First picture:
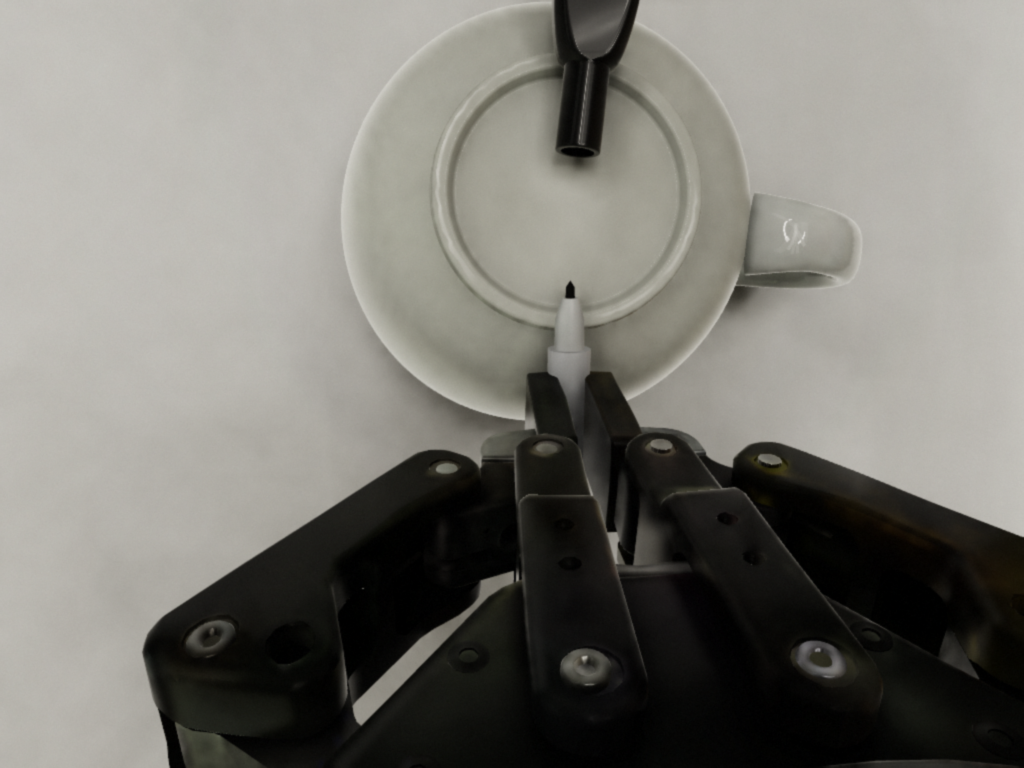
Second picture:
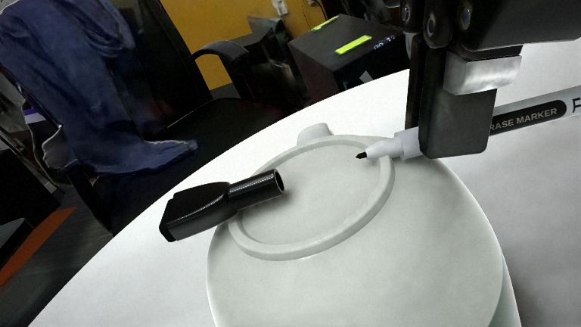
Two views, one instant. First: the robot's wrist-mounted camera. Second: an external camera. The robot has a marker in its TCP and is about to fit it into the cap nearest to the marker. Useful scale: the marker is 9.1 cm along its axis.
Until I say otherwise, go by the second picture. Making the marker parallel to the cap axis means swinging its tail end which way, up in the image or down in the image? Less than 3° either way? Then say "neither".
up

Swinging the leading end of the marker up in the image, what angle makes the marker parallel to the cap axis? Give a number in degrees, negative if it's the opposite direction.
-5

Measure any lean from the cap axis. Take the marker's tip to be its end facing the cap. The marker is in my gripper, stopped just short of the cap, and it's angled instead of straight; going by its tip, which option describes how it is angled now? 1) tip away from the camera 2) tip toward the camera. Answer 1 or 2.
2

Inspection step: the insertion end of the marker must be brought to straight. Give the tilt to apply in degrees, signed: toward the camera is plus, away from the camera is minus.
-12°

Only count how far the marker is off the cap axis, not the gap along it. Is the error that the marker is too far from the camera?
Yes

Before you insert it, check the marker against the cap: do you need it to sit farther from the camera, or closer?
Closer

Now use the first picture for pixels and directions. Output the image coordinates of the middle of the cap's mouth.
(577, 152)

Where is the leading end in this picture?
(570, 280)

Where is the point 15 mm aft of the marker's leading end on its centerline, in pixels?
(569, 344)

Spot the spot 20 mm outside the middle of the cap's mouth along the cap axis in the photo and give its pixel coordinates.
(567, 242)

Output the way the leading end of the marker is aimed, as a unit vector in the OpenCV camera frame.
[0.00, -0.97, -0.26]

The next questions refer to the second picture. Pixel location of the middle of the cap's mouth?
(279, 181)

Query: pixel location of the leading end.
(355, 157)

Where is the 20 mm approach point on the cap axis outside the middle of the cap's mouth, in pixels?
(331, 162)

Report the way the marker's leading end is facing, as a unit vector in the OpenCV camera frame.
[-0.97, 0.25, 0.00]

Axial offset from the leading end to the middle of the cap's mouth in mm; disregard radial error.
28.1 mm

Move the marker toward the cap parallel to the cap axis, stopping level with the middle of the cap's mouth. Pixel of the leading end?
(282, 183)

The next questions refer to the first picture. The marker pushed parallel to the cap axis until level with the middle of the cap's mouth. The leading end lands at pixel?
(584, 156)
